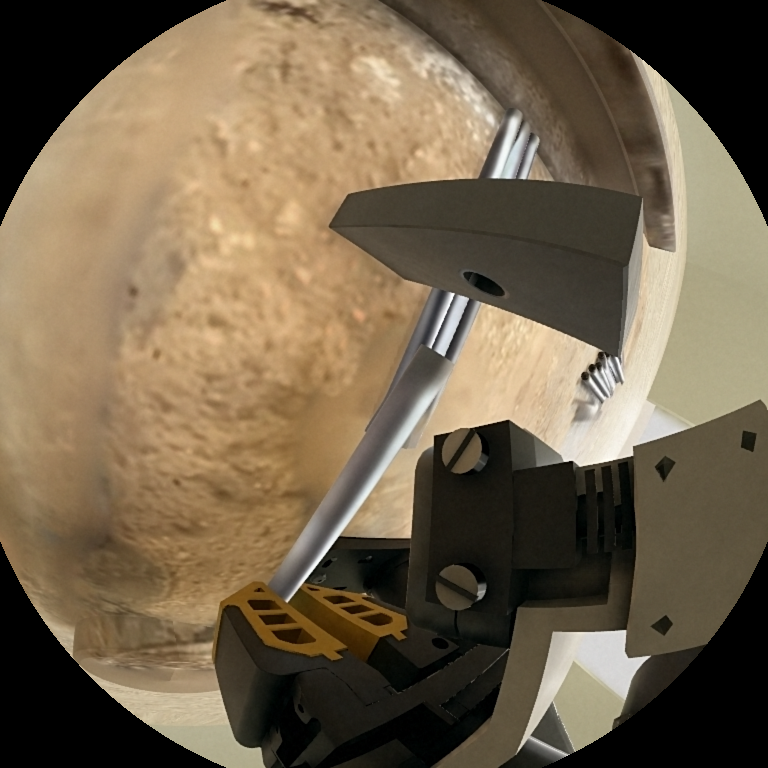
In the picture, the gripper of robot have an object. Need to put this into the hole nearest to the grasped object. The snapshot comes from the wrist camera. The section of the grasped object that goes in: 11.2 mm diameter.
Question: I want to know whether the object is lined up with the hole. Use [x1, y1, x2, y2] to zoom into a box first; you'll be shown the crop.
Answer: [310, 190, 560, 440]
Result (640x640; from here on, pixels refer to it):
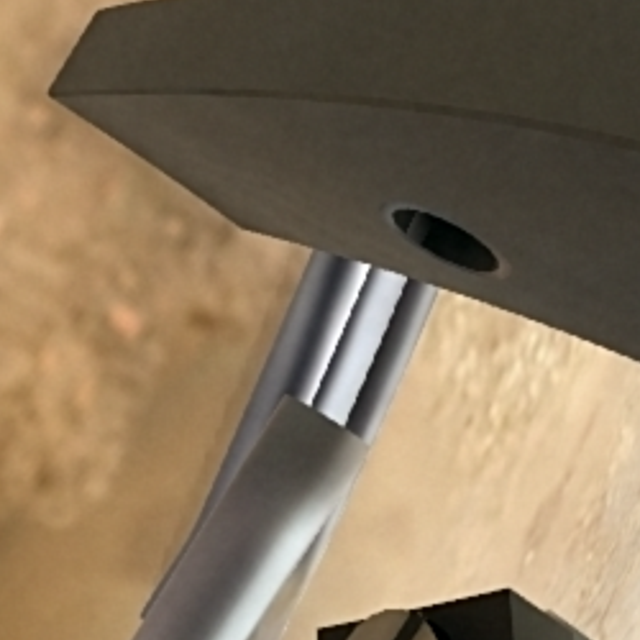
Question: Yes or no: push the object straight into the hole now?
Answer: No. Tilt the object's back end 4 degrees to the right and 3 degrees away from the viewer, pivoting on its leading end. Move the object 2.5 mm to the right. Then slide it straight in.
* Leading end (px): (327,421)
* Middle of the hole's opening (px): (445,241)
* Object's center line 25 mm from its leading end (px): (209,607)
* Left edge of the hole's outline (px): (391,213)
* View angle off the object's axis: 86 degrees
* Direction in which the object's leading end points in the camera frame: [0.52, -0.84, -0.12]
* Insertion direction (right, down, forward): [0.46, -0.87, -0.16]
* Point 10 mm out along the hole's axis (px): (407,315)
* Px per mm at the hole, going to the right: 8.7
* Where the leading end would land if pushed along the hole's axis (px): (426,229)
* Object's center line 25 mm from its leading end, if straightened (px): (223,612)
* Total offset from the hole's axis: 2.6 mm
